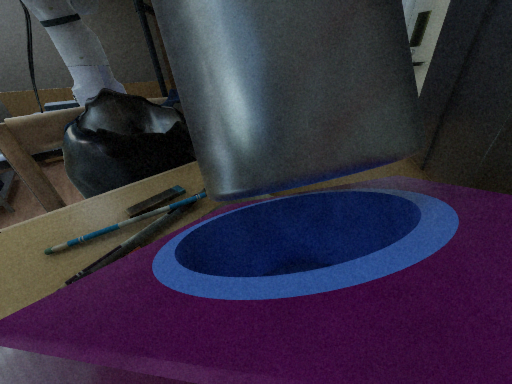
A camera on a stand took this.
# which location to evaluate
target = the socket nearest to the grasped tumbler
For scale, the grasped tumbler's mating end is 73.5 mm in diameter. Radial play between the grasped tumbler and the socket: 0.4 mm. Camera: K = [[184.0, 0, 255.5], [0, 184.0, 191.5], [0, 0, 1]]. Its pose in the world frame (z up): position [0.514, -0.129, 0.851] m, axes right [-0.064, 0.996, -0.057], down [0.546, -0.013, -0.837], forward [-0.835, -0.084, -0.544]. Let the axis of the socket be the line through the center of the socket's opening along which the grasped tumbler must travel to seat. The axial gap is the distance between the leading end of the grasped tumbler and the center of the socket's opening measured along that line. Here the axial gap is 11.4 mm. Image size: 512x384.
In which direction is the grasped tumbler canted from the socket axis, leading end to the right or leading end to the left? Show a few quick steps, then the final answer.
Leading end at (301, 177)
50 mm back along its center line: (271, 47)
If it were straight, that would be at (275, 43)
The difference has a component of 4.9 px to the left
At about 2.81 px/mm, that's 4.9 / 2.81 = 1.7 mm
Its back end leans asin(1.7 / 50) = 2° that way, so its leading end points to the right
=> right
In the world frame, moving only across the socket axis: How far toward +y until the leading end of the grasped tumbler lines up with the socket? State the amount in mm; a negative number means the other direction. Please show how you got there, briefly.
Move to the right ≈ -9.4 mm, along [-0.01, 0.98, 0.21]
Move away from the viewer ≈ -8.7 mm, along [-0.90, 0.08, -0.43]
y: -9.4 × 0.98 + -8.7 × 0.08 = -9.9 mm
=> -9.9
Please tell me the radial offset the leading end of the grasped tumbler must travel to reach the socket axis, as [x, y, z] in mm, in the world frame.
[7.9, -9.9, 1.7]
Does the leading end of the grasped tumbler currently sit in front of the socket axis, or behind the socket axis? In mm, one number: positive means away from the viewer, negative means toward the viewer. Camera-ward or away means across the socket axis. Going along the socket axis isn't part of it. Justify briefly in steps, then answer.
Leading end at (301, 177), socket at (283, 215)
Gap along the axis ≈ 11.4 mm
Pushed straight in, it lands at (307, 205)
Its miss has a component of 5.5 px away from the viewer
Scale that way ≈ 0.63 px/mm
Offset = 5.5 / 0.63 = 8.7 mm
=> 8.7
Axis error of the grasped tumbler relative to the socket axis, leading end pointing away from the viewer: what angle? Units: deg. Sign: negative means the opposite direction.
-1
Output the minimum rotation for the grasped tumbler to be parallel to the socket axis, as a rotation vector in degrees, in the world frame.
[-2, 2, -1]
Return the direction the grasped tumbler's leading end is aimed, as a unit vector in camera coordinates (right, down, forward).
[0.25, 0.97, 0.07]
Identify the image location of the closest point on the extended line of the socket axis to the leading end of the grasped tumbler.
(277, 185)
